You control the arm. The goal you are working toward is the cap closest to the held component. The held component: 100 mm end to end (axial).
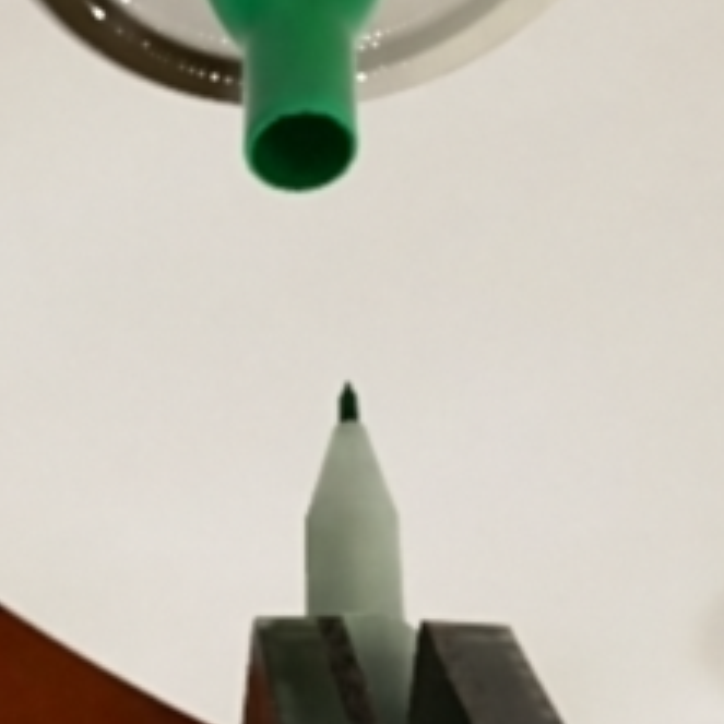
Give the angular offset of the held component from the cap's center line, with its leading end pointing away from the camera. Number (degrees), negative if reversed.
-14
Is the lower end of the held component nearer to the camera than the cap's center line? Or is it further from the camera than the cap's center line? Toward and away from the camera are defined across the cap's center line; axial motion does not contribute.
Further
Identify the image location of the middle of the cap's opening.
x=301, y=152
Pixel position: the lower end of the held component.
x=347, y=378
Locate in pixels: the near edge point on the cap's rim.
x=299, y=113
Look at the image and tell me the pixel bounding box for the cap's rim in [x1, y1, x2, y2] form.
[251, 112, 351, 189]
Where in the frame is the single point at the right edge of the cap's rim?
x=351, y=148
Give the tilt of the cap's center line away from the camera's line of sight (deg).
42 deg
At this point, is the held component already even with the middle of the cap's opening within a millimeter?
No
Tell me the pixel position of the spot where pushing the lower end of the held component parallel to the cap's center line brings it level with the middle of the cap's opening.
x=340, y=191
